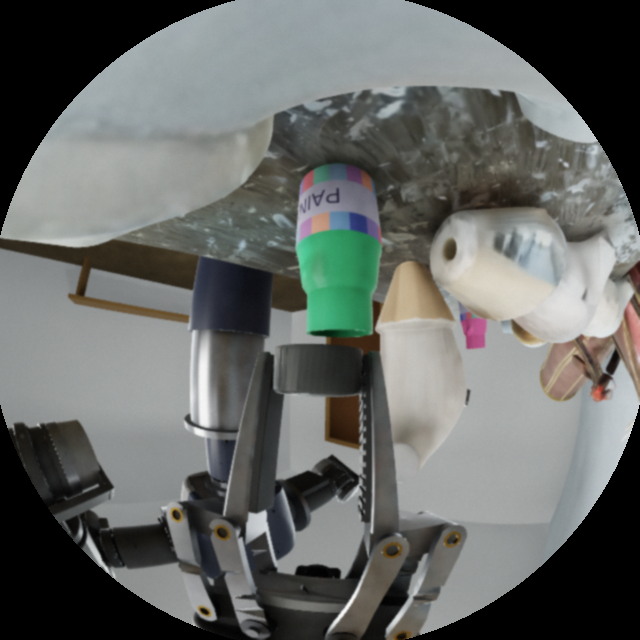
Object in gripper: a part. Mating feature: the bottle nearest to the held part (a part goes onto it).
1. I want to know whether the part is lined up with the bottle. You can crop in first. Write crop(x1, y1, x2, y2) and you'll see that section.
crop(220, 270, 430, 480)
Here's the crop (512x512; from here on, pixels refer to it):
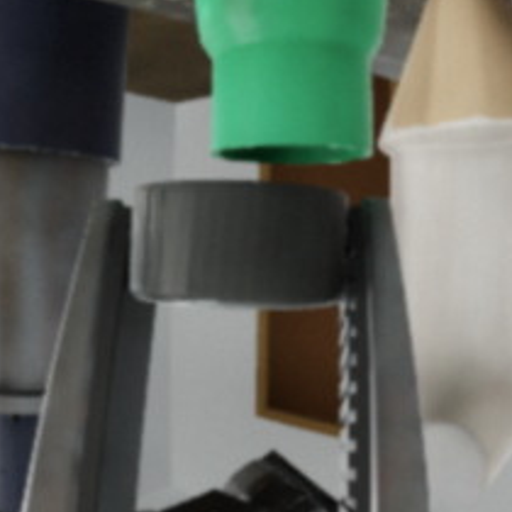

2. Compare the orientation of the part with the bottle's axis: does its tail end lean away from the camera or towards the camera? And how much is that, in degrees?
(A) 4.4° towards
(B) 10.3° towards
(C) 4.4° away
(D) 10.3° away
A

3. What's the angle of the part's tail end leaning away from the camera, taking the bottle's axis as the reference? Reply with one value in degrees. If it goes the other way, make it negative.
-4.4

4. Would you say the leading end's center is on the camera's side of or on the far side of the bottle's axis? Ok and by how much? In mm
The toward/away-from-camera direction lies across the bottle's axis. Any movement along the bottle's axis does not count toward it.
Unclear from this view: somewhere between 7 mm to the camera's side and 7 mm to the far side. I'd look again from closer, or from another side.
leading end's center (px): x=240, y=196
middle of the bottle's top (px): x=292, y=155
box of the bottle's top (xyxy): [210, 144, 373, 164]
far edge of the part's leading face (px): x=244, y=207
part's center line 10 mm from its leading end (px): x=238, y=256
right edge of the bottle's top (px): x=372, y=155
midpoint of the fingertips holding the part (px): x=243, y=233
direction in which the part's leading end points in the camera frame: [0.03, -0.97, 0.25]
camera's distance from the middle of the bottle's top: 9.6 cm
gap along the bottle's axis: 7 mm
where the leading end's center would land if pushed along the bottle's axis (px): x=241, y=153
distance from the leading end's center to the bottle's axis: 9 mm
